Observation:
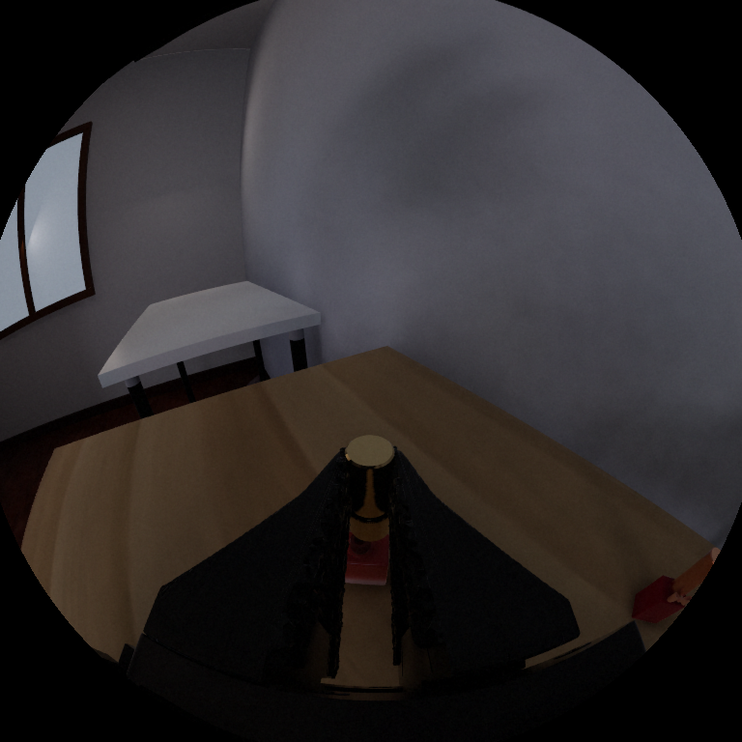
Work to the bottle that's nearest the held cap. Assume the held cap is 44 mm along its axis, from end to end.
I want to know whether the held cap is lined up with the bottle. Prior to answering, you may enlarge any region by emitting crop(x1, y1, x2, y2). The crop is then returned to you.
crop(280, 460, 440, 620)
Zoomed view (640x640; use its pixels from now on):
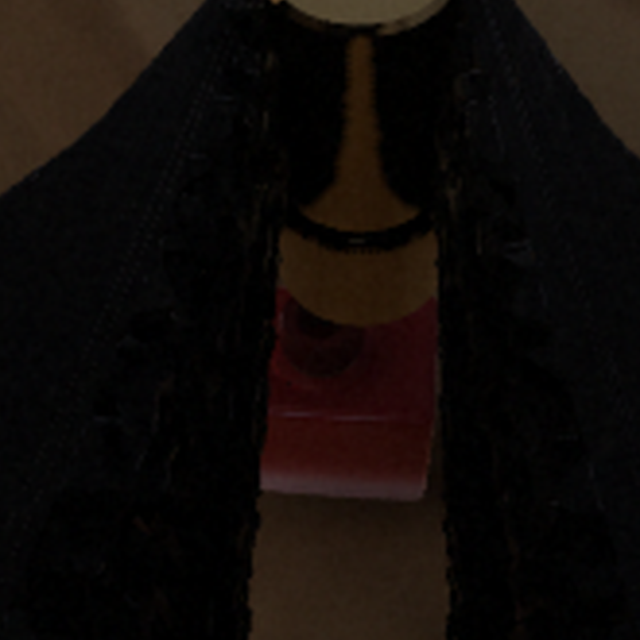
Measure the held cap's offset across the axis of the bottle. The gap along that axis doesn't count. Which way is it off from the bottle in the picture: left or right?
Right
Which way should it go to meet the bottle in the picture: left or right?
Left
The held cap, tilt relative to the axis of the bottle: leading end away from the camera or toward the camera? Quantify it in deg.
Toward, 1.2 deg
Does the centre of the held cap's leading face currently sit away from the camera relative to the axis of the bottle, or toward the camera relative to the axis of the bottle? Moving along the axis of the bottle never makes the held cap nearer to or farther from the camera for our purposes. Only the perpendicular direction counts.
Toward
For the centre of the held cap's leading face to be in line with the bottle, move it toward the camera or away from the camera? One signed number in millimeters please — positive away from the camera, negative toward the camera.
9
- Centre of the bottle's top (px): (319, 317)
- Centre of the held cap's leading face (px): (362, 255)
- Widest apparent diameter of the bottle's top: 79 px
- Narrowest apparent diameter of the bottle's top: 65 px
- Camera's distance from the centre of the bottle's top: 15.1 cm
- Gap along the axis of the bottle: 33 mm
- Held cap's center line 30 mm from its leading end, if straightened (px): (359, 80)
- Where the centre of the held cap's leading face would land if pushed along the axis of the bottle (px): (363, 376)
